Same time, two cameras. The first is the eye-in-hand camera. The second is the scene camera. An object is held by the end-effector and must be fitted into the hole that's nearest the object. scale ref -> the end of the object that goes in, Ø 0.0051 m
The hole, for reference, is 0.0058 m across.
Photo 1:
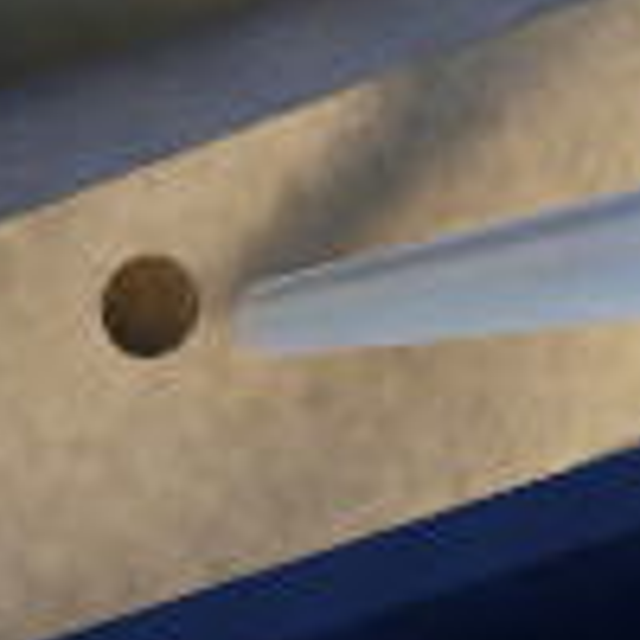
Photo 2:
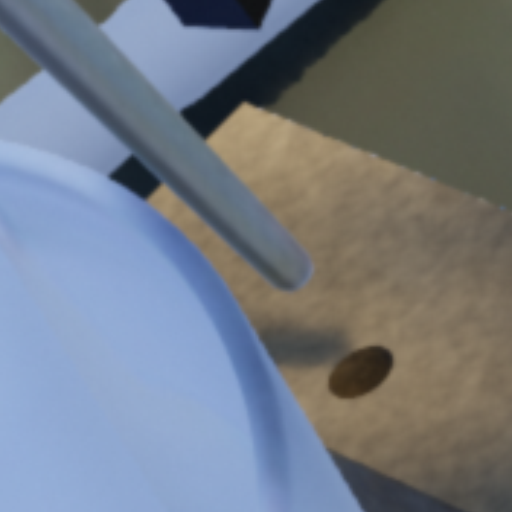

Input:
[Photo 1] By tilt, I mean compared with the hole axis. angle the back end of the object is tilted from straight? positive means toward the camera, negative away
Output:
+4°
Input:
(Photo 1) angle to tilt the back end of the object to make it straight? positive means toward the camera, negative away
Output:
-4°
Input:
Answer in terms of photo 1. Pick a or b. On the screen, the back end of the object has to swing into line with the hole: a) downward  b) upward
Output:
a
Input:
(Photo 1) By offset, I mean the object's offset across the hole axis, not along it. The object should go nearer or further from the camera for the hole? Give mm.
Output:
Nearer, 2 mm.
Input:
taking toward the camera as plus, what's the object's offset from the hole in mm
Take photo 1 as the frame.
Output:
-2 mm
